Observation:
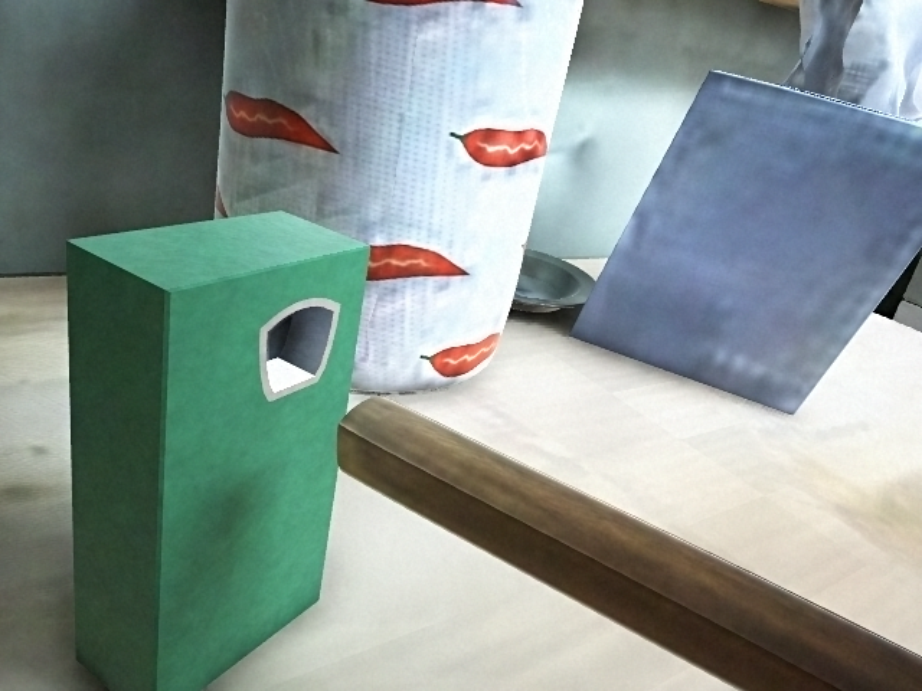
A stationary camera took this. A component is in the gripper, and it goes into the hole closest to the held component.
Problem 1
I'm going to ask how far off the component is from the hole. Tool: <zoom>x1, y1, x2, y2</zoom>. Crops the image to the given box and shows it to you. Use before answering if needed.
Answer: <zoom>130, 121, 700, 691</zoom>
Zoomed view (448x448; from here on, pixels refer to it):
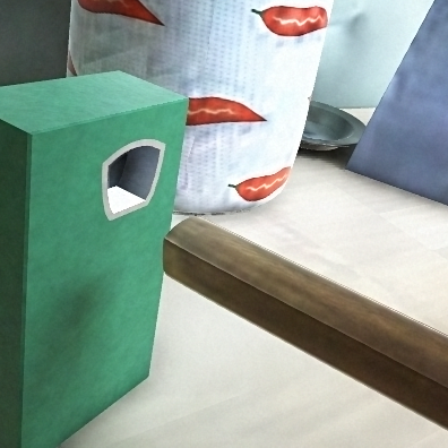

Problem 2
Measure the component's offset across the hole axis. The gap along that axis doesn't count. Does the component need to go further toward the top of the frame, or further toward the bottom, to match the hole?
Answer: Further toward the top

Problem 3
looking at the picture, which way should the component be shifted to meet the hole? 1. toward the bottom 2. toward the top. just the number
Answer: 2

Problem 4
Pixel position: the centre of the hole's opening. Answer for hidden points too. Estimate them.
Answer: (133, 177)

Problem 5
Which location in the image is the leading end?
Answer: (179, 242)

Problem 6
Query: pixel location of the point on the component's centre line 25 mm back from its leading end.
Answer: (269, 290)

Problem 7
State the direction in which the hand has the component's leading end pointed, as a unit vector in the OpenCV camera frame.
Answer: [-0.83, -0.36, 0.42]

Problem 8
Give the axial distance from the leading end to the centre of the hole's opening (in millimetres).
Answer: 20

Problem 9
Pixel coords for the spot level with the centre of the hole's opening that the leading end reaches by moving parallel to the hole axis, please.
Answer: (117, 209)
